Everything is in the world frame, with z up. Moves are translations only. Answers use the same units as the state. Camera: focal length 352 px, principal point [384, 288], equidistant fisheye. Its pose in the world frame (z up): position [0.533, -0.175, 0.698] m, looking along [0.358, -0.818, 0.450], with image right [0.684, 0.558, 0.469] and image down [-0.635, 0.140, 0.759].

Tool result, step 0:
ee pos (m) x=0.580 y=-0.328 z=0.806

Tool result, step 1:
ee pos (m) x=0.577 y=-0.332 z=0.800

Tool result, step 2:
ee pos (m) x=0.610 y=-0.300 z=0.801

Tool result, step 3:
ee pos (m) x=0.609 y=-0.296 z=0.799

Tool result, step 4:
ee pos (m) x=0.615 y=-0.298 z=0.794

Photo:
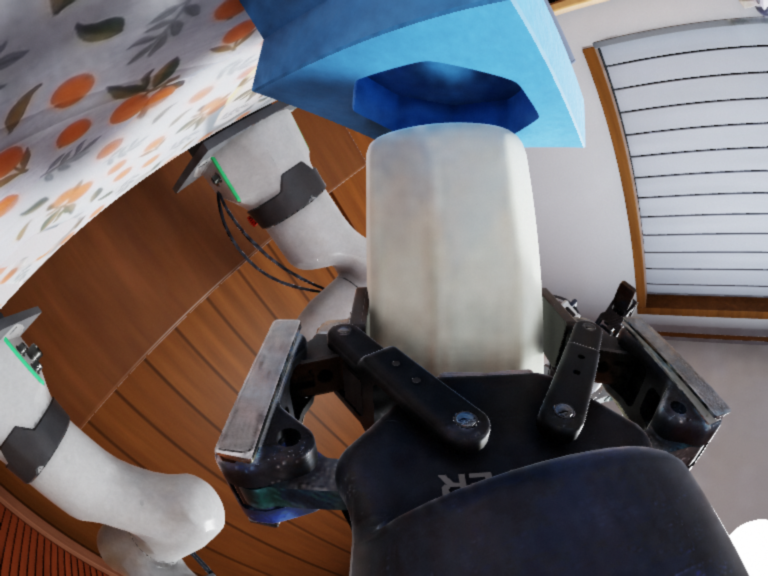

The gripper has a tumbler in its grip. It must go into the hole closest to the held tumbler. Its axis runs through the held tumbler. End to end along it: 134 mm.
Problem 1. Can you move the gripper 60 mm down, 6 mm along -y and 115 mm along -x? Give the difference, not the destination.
x=-0.115 y=-0.006 z=-0.060

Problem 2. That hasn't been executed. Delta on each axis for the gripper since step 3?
x=0.006 y=-0.002 z=-0.005
